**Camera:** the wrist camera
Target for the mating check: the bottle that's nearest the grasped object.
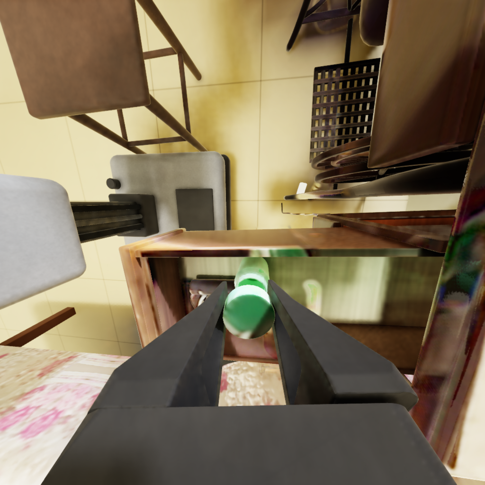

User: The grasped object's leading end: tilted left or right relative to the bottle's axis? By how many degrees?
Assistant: 7° left

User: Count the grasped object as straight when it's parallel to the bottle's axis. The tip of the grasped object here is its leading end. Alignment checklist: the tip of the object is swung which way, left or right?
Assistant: left

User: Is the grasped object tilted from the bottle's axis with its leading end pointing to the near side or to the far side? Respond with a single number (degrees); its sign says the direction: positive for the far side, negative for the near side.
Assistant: 2

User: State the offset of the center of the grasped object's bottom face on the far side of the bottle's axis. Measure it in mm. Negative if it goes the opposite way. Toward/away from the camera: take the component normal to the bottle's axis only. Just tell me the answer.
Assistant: -3

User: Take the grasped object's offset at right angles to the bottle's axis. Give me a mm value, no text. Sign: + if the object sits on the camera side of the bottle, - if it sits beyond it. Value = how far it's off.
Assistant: 3

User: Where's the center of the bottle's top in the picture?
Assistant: [250, 292]

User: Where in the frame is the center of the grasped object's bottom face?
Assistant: [248, 305]

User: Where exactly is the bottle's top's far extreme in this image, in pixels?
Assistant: [248, 306]

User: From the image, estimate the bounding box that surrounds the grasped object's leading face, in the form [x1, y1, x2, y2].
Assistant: [225, 284, 271, 325]

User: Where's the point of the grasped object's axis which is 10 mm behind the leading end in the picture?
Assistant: [248, 316]

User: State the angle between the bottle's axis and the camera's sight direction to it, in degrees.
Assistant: 32

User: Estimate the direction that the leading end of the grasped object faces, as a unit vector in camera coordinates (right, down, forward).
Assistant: [0.00, -0.23, 0.97]

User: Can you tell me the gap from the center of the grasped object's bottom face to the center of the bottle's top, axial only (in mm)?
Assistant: 21

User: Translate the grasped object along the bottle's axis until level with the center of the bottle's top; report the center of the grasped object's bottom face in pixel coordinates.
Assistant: [250, 288]

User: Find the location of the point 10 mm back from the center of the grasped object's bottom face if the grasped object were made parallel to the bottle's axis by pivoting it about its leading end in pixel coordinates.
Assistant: [246, 316]
